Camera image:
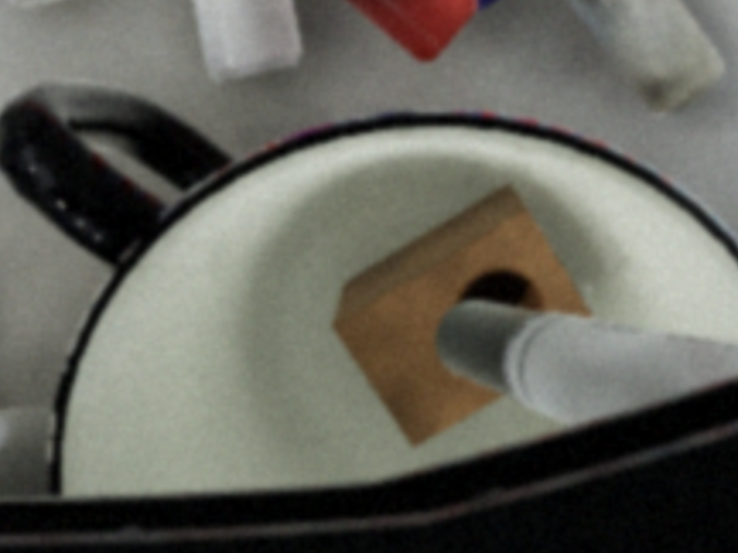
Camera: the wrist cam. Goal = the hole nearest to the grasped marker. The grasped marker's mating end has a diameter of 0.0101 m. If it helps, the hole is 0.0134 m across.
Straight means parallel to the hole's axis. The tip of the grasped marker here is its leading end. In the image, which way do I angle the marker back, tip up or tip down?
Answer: Tip up

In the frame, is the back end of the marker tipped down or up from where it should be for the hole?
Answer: up

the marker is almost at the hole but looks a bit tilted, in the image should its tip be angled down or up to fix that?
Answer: its tip should be angled up.

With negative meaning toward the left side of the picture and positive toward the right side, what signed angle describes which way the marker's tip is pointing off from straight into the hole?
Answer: -15°

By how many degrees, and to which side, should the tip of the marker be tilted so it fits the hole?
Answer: 15° to the right

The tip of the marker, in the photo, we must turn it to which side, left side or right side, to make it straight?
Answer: right

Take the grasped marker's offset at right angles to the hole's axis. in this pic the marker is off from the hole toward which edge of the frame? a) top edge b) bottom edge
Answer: a

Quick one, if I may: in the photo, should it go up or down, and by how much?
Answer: Down, 3.8 mm

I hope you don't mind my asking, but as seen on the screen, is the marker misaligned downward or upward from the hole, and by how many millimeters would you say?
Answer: Upward, 3.8 mm

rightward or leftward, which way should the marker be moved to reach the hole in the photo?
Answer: rightward
